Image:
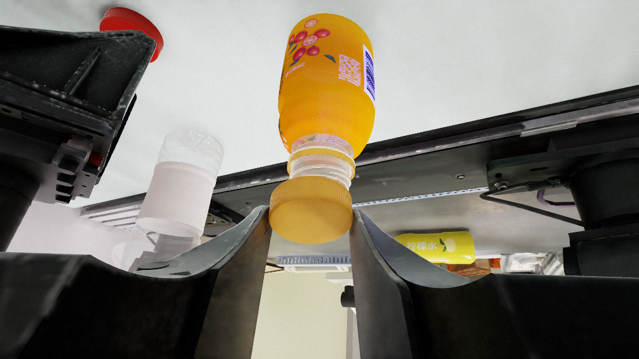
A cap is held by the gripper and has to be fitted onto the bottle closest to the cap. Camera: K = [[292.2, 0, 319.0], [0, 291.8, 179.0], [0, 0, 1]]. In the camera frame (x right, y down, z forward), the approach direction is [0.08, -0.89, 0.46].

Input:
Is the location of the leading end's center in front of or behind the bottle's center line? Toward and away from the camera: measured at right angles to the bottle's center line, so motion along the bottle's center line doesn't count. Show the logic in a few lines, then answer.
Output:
Leading end at [311, 203], bottle at [319, 188]
Gap along the axis ≈ 16.3 mm
Pushed straight on, it lands at [314, 174]
Its miss has a component of 14.2 px toward the viewer
Scale that way ≈ 0.83 px/mm
Offset = 14.2 / 0.83 = 17.1 mm
Answer: In front

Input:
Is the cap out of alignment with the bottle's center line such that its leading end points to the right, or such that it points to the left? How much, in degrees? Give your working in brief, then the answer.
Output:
Leading end at [311, 203]
10 mm back along its center line: [310, 220]
If it were straight, that would be at [309, 222]
The difference has a component of 1.4 px to the right
At about 2.13 px/mm, that's 1.4 / 2.13 = 0.7 mm
Its tail end leans asin(0.7 / 10) = 4° that way, so its leading end points to the left
Answer: Left, 4°

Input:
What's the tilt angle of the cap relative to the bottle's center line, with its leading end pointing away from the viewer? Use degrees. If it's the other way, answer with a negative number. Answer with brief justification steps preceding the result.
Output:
Leading end at [311, 203]
10 mm back along its center line: [310, 220]
If it were straight, that would be at [309, 222]
The difference has a component of 1.8 px toward the viewer
At about 0.7 px/mm, that's 1.8 / 0.7 = 2.6 mm
Its tail end leans asin(2.6 / 10) = 15° that way, so its leading end points away from the viewer
Answer: +15

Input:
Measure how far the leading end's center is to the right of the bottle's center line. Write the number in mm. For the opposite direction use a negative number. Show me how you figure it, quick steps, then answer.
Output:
Leading end at [311, 203], bottle at [319, 188]
Gap along the axis ≈ 16.3 mm
Pushed straight on, it lands at [314, 174]
Its miss has a component of 6.8 px to the left
Scale that way ≈ 1.85 px/mm
Offset = 6.8 / 1.85 = 3.7 mm
Answer: -3.7

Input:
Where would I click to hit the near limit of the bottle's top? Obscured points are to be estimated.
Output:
[321, 174]

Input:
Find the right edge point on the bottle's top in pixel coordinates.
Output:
[349, 191]

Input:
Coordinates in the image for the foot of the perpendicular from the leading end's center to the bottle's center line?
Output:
[317, 215]
